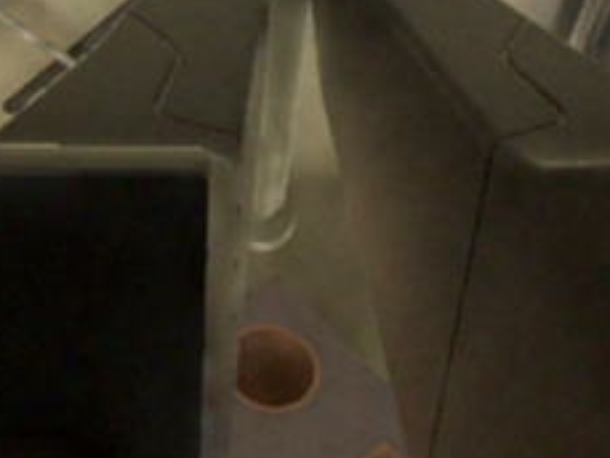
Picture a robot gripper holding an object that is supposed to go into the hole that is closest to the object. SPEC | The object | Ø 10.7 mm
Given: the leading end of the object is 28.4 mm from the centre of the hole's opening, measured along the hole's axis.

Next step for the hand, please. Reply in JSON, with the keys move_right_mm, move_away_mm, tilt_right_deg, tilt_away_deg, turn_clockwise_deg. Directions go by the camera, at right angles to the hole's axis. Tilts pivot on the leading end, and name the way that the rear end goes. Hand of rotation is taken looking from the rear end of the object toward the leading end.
{"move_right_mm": 4.6, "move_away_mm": -1.5, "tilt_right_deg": 0, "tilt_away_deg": 16, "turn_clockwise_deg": 0}
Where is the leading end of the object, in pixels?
(257, 224)
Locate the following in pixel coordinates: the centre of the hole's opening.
(270, 366)
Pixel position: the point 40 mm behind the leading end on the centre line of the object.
(276, 58)
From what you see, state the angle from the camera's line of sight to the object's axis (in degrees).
29.6°
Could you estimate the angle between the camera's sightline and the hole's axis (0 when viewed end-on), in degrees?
38.3°
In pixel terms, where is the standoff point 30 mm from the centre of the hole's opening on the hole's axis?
(288, 229)
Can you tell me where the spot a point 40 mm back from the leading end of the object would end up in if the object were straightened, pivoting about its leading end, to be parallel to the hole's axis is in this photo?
(282, 2)
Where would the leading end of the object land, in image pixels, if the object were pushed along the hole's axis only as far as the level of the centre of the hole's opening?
(243, 353)
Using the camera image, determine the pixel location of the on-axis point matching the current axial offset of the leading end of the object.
(287, 237)
